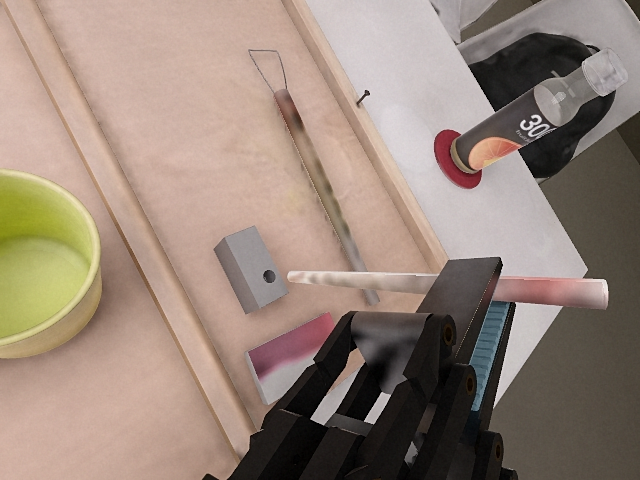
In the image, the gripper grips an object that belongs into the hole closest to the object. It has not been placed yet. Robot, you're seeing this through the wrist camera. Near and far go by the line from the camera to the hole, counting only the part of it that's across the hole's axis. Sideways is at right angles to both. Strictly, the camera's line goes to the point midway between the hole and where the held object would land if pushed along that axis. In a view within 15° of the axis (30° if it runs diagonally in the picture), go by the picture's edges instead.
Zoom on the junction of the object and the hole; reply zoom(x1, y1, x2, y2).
zoom(240, 220, 340, 320)
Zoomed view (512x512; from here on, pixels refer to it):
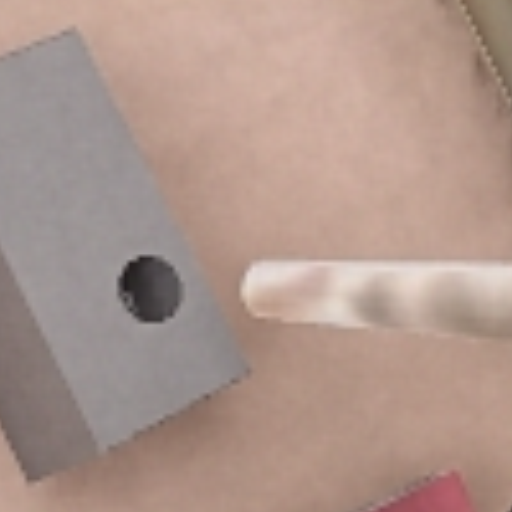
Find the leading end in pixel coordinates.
(266,289)
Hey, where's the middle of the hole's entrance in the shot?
(150,289)
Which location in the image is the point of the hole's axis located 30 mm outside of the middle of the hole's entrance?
(233,240)
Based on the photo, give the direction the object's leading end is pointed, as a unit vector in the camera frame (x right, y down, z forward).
[-0.66, 0.04, 0.75]
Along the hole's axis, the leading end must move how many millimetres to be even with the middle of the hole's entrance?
13.9 mm
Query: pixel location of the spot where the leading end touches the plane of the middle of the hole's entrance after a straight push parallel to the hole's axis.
(226,309)
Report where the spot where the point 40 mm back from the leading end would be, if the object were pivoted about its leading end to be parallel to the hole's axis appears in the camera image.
(399,220)
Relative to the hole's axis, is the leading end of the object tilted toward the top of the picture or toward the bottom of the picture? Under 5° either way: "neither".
Up
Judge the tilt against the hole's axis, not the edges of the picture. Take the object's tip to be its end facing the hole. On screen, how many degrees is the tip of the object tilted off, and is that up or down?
18.1°, up
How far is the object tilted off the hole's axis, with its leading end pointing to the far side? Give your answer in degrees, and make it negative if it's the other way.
-4.3
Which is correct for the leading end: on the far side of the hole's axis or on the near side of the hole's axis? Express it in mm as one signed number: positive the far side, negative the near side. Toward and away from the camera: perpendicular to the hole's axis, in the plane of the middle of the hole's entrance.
+9.5
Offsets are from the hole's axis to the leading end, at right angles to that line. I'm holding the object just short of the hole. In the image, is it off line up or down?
down
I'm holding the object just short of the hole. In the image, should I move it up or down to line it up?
up
